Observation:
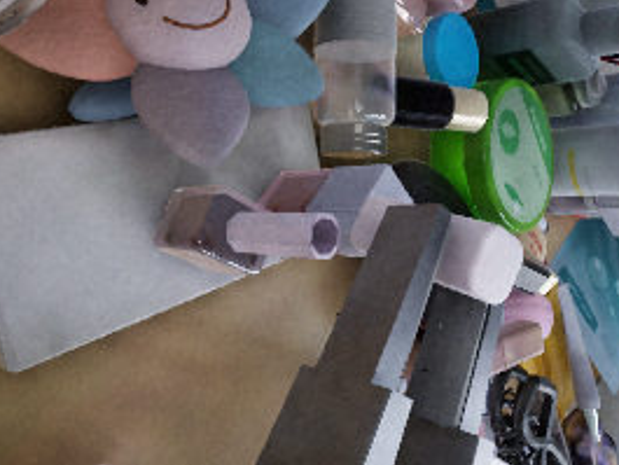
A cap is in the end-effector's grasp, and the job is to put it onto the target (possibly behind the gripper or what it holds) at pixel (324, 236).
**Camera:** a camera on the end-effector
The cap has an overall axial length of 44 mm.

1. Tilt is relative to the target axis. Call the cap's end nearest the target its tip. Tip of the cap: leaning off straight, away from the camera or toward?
Away
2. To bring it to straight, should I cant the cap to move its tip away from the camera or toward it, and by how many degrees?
Tip toward the camera, 10°
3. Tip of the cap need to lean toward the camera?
Yes
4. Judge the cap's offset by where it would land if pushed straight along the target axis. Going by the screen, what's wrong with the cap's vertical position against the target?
It's high
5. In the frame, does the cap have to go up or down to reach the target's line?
It has to go down in the frame.
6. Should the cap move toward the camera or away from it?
toward
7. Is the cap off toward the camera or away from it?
away
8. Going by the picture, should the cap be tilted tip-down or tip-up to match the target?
tip-down
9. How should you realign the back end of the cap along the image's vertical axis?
Tilt it up
